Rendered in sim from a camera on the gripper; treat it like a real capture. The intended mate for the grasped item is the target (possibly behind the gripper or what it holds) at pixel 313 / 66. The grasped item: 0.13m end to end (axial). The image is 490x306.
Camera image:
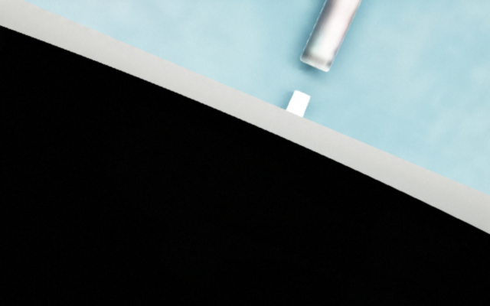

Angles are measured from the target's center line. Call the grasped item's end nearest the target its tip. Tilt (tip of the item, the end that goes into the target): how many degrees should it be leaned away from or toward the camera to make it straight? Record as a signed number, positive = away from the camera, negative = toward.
-8°
